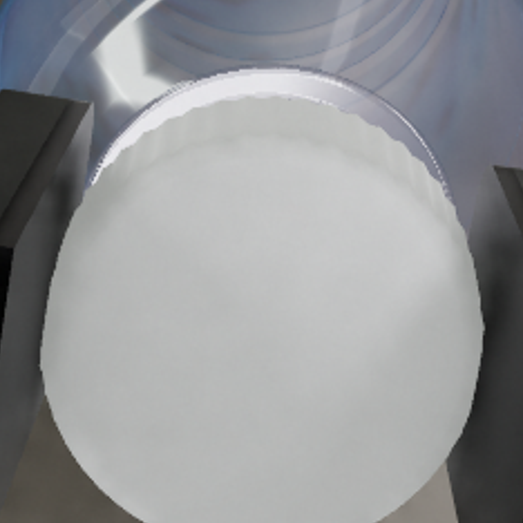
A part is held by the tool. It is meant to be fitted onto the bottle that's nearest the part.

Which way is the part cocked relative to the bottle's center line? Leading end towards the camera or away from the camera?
Away
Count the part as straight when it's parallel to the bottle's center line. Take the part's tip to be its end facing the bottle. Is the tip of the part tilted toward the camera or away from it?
away
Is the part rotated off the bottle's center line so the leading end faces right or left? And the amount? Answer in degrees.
Right, 1 deg
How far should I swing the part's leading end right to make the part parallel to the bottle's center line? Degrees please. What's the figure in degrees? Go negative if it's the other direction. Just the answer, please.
-1
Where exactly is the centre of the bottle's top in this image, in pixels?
(268, 249)
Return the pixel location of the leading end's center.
(266, 297)
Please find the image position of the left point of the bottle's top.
(71, 254)
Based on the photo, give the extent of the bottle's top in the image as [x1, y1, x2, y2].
[73, 68, 458, 419]
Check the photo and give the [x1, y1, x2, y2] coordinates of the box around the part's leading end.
[54, 94, 474, 493]
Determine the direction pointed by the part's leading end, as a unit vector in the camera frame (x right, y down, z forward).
[-0.05, -0.18, 0.98]
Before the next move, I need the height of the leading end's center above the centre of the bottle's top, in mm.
8.2 mm
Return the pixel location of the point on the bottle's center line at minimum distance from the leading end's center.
(268, 296)
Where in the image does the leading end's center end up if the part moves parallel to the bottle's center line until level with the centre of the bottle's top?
(265, 250)
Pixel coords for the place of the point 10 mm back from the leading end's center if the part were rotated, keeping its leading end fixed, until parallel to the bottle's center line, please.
(267, 364)
